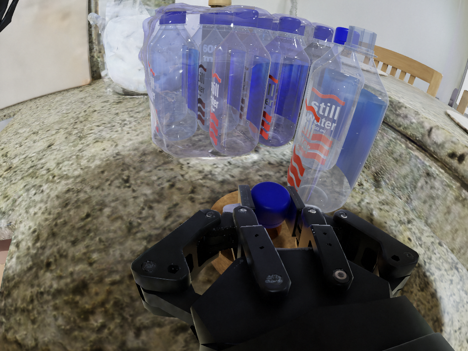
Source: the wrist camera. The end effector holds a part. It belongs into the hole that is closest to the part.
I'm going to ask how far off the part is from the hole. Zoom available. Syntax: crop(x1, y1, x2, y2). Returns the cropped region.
crop(210, 160, 320, 270)
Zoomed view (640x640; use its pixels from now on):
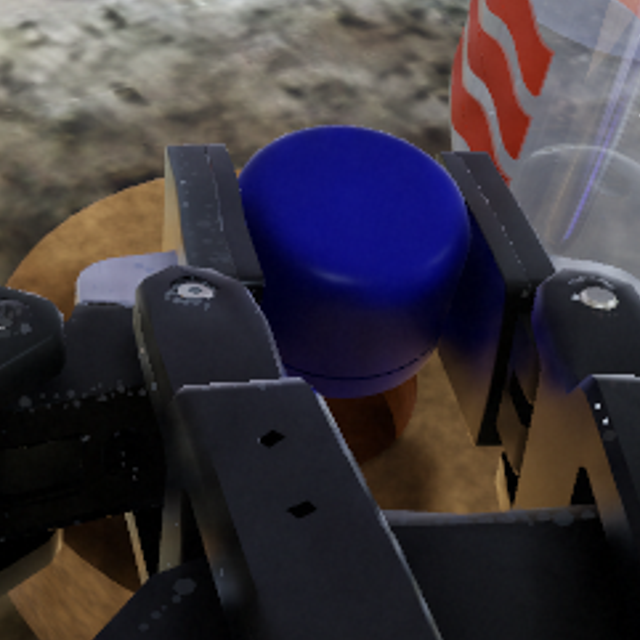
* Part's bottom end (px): (329, 308)
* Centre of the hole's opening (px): (290, 368)
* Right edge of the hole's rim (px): (416, 401)
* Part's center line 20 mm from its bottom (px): (356, 198)
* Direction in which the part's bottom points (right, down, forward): [-0.06, 0.76, 0.65]
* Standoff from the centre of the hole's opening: 0.0082 m
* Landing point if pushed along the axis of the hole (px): (317, 349)
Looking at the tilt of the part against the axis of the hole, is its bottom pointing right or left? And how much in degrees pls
Right, 1°
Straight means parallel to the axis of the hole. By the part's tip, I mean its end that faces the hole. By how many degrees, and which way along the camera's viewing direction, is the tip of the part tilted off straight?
3° away from the camera
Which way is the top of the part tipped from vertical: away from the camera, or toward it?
toward
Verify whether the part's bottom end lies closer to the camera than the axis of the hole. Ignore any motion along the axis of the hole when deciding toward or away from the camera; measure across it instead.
No
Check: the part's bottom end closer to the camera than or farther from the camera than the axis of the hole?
Farther
